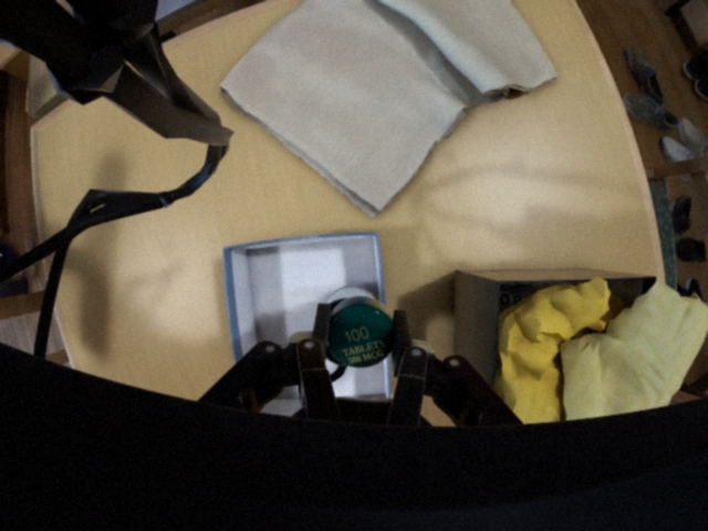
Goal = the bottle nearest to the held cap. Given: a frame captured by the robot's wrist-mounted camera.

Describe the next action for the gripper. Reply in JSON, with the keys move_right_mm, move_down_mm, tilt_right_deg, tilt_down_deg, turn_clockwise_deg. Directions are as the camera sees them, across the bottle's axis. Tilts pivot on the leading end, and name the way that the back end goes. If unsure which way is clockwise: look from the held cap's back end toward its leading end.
{"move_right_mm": -8.4, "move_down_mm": 13.2, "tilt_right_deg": -1, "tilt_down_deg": -10, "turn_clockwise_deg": 0}
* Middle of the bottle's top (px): (347, 343)
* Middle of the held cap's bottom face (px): (360, 326)
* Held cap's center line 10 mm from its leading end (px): (360, 333)
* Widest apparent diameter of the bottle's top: 49 px
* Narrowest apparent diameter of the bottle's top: 46 px
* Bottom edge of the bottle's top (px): (347, 366)
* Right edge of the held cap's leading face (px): (393, 326)
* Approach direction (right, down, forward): [0.02, -0.06, 1.00]
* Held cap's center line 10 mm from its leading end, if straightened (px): (360, 330)
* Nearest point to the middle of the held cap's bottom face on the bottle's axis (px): (346, 347)
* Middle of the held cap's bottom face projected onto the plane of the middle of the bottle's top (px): (360, 323)
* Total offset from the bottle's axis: 15.7 mm
